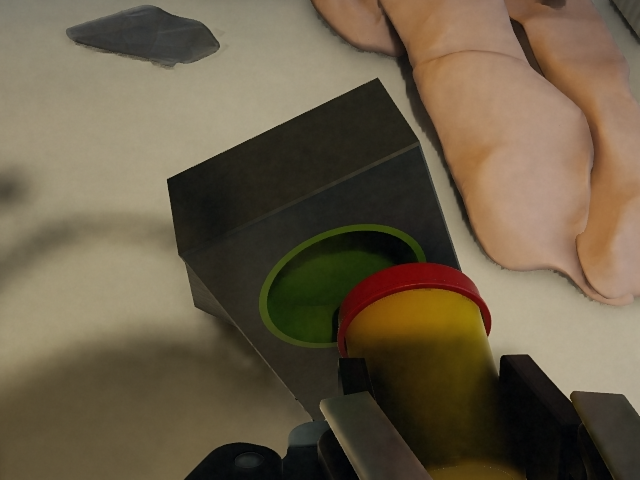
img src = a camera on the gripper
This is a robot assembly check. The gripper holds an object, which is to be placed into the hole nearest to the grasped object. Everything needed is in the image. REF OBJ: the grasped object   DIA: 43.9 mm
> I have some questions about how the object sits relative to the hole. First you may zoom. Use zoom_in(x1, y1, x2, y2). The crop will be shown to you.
zoom_in(230, 100, 610, 480)
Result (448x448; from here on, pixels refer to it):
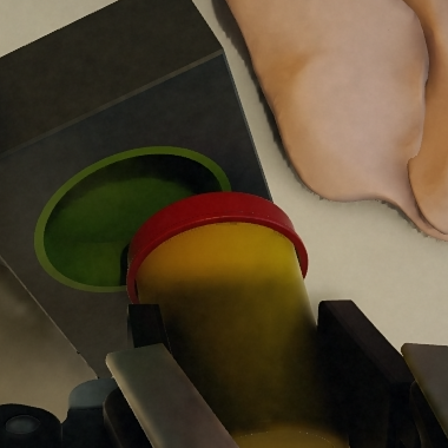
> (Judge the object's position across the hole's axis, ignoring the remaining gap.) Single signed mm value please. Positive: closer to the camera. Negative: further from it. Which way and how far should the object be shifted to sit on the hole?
14
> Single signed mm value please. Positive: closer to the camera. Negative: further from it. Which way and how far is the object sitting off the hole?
-14
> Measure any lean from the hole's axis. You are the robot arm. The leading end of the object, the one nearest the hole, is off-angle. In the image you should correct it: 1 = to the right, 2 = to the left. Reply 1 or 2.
2
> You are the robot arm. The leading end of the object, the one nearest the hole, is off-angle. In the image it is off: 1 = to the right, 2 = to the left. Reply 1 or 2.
1
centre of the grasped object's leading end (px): [210, 248]
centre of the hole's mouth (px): [135, 225]
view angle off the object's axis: 51 deg
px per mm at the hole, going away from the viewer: 2.7
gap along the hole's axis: 5 mm
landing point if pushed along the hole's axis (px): [203, 234]
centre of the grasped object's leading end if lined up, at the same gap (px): [141, 240]
